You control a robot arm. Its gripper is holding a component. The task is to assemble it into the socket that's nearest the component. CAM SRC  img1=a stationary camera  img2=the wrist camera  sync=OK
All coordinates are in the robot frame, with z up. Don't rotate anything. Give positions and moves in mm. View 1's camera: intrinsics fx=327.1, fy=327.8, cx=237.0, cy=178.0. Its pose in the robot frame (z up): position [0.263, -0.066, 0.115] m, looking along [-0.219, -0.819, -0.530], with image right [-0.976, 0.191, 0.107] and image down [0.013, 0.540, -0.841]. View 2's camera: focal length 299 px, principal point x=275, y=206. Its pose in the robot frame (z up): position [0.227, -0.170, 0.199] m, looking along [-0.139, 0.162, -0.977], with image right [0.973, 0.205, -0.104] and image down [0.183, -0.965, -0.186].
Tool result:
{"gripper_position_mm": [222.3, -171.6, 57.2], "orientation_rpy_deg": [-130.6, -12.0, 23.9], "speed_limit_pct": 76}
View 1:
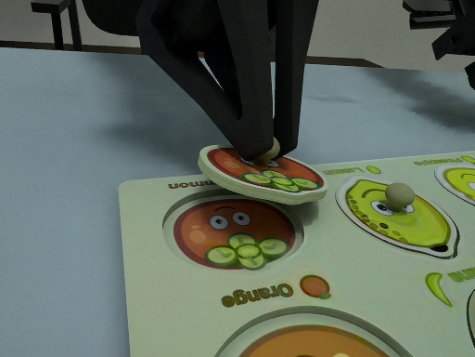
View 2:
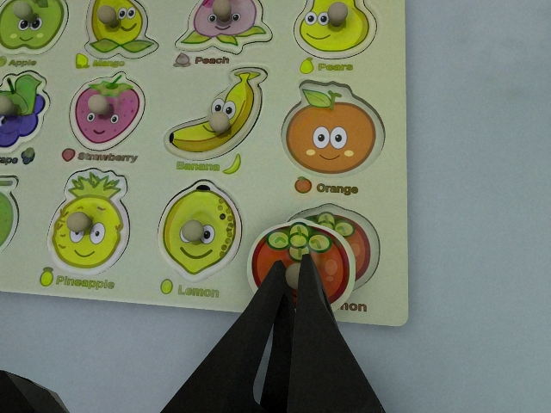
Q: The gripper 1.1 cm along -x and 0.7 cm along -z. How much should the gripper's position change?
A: [-11.0, 0.0, -7.0]
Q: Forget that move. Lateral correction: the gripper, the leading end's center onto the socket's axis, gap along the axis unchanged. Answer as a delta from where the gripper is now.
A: [12.8, 12.2, 0.0]
